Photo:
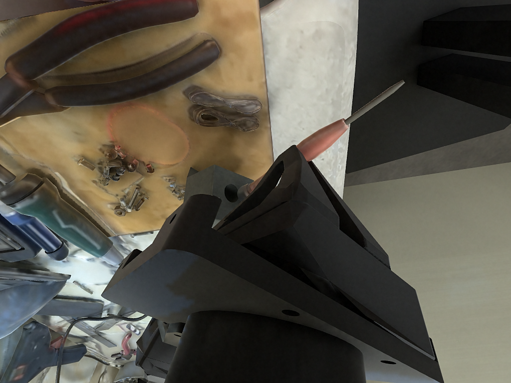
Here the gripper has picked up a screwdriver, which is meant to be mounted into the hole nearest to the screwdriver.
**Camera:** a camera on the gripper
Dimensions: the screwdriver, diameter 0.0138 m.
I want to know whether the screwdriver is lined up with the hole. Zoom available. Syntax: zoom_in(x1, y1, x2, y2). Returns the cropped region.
zoom_in(190, 150, 290, 250)
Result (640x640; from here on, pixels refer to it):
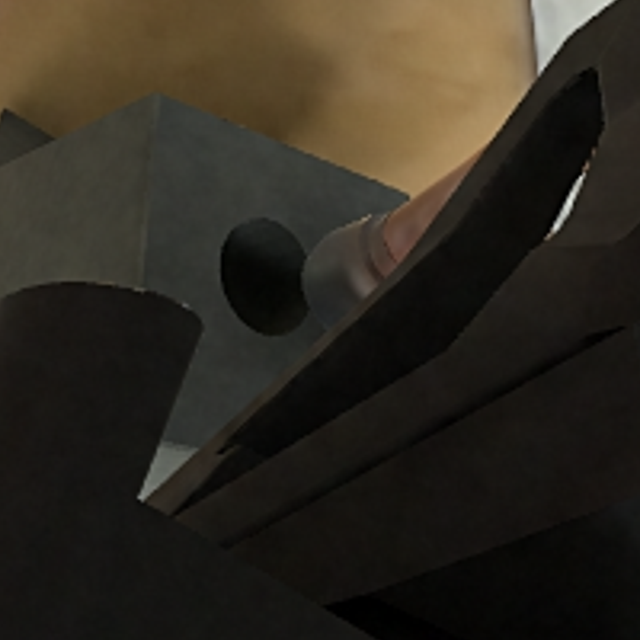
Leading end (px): (337, 299)
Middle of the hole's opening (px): (267, 276)
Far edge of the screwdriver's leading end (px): (370, 289)
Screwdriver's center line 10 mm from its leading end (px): (386, 264)
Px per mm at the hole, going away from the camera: 6.2
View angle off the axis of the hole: 42°
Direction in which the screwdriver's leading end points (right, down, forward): [-0.61, 0.43, 0.67]
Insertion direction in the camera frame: [-0.72, 0.21, 0.67]
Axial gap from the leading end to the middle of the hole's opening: 4 mm
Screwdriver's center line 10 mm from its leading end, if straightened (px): (395, 283)
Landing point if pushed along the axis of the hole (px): (316, 305)
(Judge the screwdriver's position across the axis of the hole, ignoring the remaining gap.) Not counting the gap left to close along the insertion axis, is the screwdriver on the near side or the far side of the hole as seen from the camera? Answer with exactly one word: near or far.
far
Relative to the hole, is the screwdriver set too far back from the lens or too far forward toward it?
Too far back from the lens, 6 mm.
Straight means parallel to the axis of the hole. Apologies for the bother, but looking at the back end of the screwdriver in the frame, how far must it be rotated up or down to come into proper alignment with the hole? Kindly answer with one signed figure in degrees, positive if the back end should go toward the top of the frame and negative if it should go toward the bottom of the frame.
-14°
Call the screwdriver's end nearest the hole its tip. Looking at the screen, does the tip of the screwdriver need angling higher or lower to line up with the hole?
Higher
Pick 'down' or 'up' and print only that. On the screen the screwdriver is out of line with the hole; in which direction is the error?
down
